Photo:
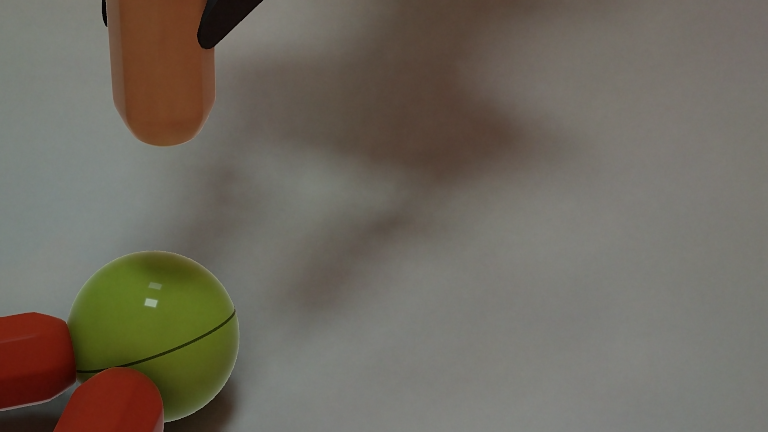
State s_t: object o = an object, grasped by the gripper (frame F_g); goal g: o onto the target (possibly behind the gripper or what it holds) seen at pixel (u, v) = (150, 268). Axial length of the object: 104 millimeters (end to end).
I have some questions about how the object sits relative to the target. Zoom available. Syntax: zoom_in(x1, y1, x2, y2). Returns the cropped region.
zoom_in(70, 70, 340, 340)
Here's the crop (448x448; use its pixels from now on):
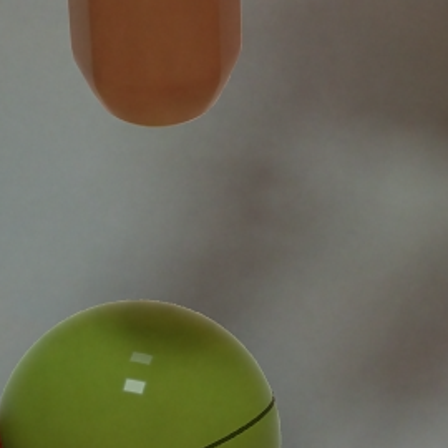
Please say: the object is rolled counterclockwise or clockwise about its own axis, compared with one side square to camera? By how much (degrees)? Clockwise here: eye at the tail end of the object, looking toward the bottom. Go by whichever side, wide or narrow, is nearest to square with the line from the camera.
counterclockwise, 22 degrees
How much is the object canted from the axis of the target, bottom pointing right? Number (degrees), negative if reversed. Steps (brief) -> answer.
Bottom at [168, 292]
30 mm back along its center line: [158, 72]
If it were straight, that would be at [163, 74]
The difference has a component of 5.1 px left
At about 9.06 px/mm, that's 5.1 / 9.06 = 0.6 mm
Its tail end leans asin(0.6 / 30) = 1° that way, so its bottom points right
So: 1
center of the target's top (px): [134, 328]
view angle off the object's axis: 55 degrees
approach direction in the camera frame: [-0.05, 0.81, 0.58]
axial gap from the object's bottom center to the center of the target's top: 5.1 mm
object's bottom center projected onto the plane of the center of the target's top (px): [169, 326]
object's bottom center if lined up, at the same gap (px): [133, 294]
